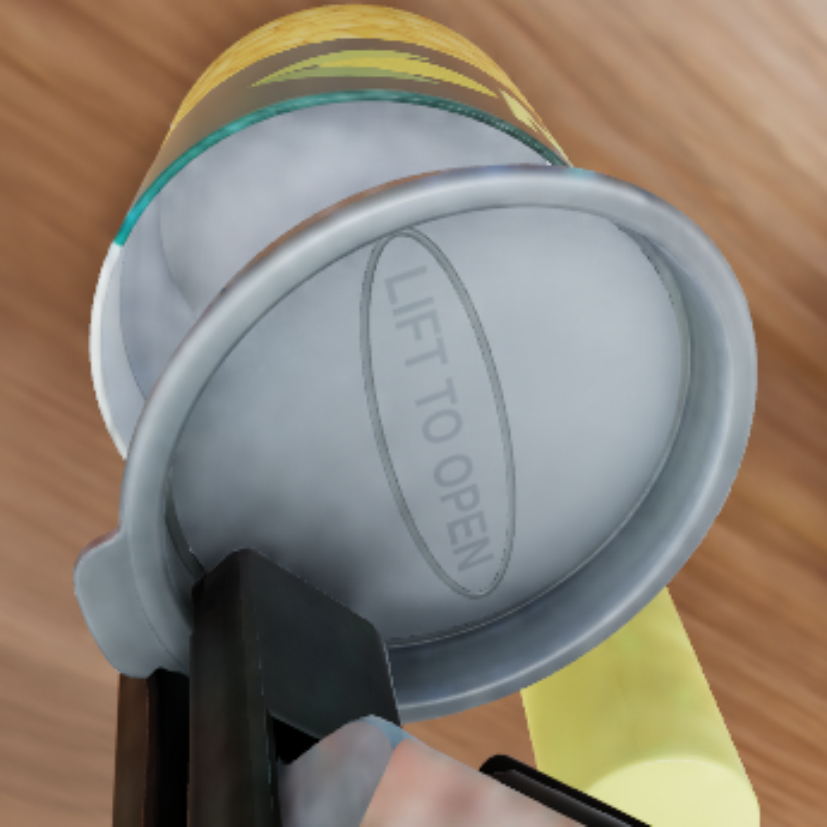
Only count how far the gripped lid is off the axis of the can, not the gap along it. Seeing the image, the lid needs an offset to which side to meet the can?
The left
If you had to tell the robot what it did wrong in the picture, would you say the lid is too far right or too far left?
I'd say it's too far right.
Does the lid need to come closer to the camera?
Yes.
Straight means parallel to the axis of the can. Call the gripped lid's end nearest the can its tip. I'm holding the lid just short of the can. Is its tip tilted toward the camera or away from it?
Toward the camera.
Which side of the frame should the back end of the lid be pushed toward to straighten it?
Left
